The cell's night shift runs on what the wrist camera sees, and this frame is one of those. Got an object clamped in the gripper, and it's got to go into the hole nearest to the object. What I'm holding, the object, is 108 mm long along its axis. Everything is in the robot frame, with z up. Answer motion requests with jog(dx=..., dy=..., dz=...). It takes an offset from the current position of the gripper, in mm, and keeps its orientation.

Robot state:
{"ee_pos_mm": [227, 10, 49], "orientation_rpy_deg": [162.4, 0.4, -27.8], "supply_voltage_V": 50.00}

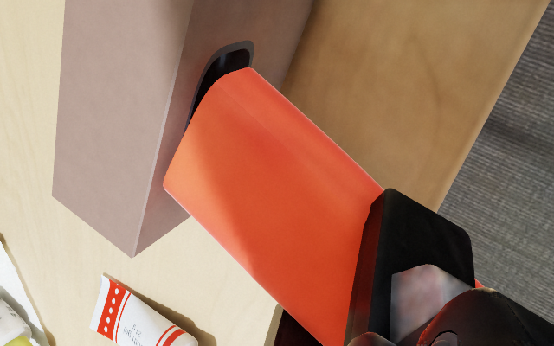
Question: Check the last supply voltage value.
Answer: 50.00 V
